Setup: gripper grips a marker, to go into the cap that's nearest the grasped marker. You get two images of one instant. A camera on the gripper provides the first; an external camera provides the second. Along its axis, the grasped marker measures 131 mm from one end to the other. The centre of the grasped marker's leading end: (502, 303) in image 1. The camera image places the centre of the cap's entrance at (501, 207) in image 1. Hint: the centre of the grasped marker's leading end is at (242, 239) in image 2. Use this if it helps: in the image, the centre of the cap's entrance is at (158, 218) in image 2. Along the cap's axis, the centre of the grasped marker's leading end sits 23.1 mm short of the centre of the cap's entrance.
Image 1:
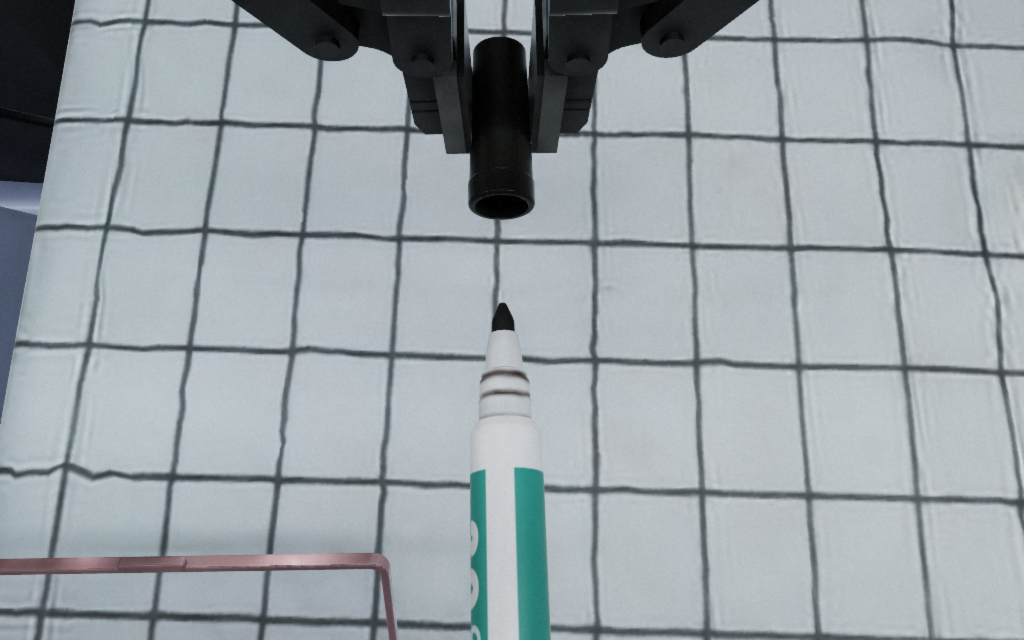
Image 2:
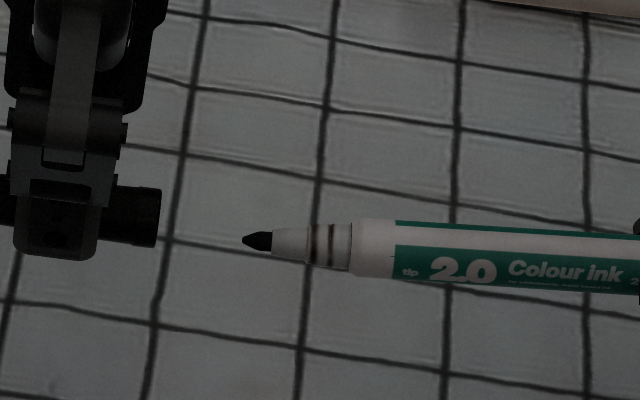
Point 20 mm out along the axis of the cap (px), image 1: (502, 285)
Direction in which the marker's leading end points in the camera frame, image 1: [-0.03, -0.93, 0.37]
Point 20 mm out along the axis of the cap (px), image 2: (232, 228)
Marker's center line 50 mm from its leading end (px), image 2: (426, 251)
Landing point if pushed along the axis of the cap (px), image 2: (156, 229)
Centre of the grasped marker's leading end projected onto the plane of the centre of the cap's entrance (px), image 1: (501, 214)
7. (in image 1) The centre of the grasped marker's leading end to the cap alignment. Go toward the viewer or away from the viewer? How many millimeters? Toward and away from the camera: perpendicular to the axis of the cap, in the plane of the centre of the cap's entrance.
Toward, 4.0 mm
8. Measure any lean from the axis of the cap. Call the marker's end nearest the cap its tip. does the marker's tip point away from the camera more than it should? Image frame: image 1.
yes
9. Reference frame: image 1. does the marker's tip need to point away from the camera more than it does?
no
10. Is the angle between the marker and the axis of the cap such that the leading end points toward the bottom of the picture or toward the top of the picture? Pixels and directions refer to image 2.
Down
